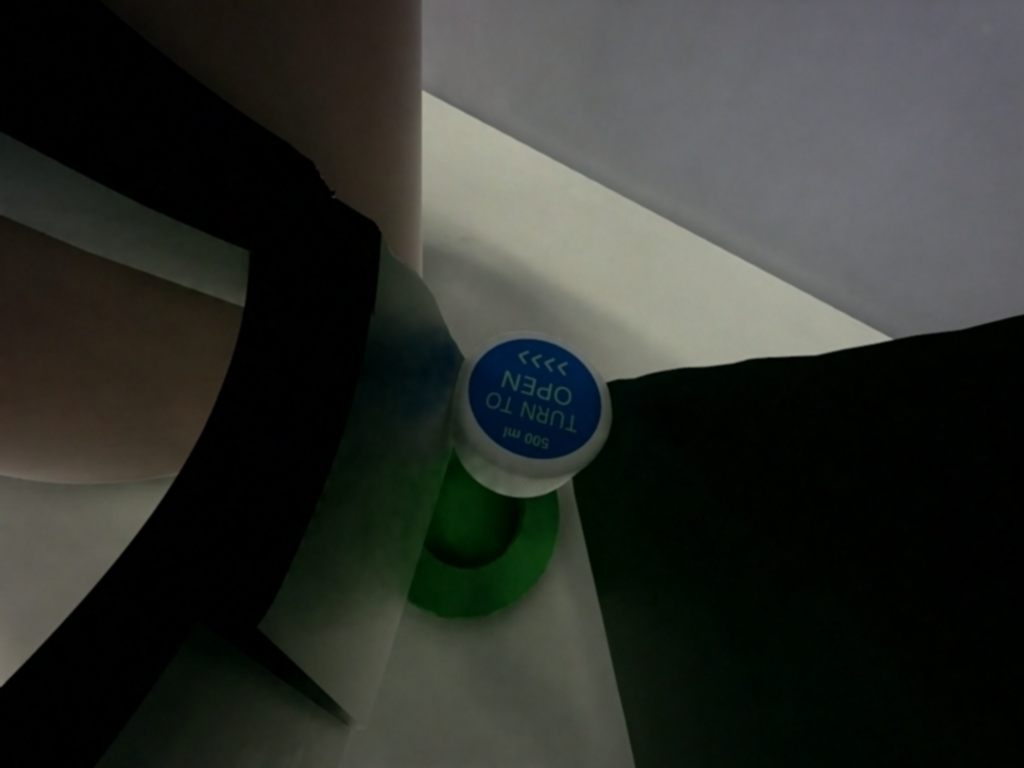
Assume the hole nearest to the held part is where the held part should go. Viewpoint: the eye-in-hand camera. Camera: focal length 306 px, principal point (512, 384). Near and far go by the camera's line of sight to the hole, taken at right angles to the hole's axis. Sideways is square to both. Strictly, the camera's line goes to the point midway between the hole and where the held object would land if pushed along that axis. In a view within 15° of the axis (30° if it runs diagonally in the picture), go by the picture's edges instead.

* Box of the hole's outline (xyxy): [413, 450, 525, 568]
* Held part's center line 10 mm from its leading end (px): (529, 407)

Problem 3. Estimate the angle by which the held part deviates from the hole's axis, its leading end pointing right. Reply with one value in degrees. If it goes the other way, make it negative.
0
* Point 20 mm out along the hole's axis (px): (477, 485)
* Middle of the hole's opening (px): (471, 503)

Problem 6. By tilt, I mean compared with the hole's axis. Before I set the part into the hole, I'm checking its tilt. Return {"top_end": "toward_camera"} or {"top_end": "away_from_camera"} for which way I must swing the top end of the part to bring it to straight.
{"top_end": "away_from_camera"}

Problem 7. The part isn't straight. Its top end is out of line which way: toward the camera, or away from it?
toward
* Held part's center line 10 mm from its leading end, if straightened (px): (529, 406)

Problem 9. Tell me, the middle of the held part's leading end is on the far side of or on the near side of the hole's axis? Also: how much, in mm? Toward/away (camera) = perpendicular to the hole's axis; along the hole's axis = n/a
12 mm to the far side

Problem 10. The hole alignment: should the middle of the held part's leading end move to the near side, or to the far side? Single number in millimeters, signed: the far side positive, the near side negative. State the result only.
-12
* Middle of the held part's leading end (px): (519, 427)

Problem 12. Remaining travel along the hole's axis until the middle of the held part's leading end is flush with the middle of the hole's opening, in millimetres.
Hard to tell when looking along the axis: about 24 to 35 mm. A side view would settle it.
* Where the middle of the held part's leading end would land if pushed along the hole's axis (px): (499, 469)
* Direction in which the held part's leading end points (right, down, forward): [-0.16, 0.50, 0.85]
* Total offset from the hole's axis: 13 mm
